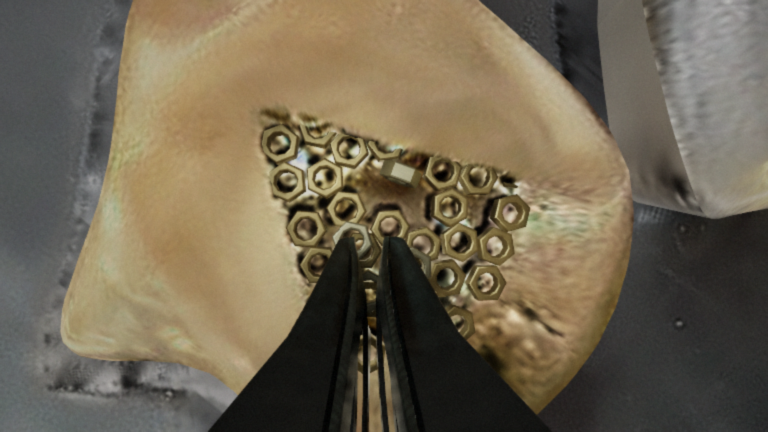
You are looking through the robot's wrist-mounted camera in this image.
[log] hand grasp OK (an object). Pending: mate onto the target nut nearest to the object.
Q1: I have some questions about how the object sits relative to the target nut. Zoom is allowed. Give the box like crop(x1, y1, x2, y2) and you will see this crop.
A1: crop(310, 230, 420, 340)
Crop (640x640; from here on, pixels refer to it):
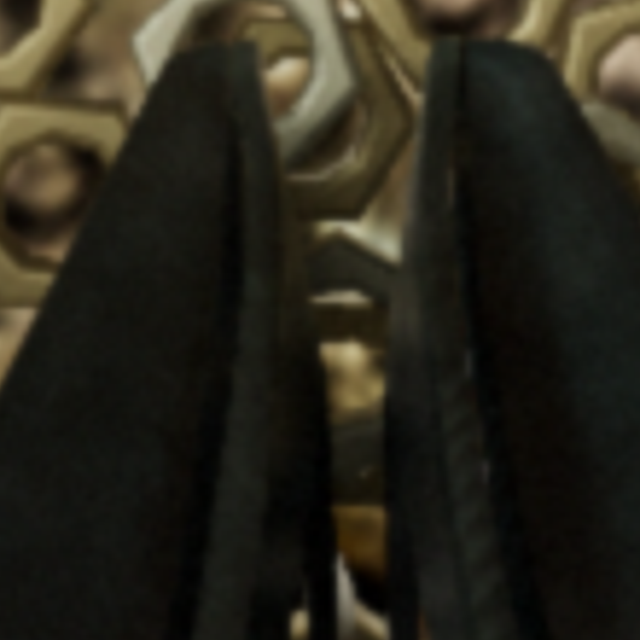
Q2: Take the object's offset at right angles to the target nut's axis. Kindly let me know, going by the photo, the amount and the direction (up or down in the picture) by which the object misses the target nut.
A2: Up, 2.6 mm
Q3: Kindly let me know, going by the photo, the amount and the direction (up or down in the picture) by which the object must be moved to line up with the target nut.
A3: Down, 2.6 mm
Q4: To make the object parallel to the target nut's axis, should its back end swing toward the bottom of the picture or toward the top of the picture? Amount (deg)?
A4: 0°
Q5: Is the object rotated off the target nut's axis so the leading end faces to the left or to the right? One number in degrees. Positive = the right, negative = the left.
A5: 3
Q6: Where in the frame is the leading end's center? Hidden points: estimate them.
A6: (342, 345)
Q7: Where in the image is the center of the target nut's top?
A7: (343, 406)
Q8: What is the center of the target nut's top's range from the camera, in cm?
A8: 10.5 cm
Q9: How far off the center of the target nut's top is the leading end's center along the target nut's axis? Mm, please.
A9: Can't tell exactly when looking along the axis: probably 0 to 12 mm. A side view would settle it.
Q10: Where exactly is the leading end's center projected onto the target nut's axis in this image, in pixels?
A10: (345, 413)
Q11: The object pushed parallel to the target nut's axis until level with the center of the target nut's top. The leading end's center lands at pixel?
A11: (339, 339)
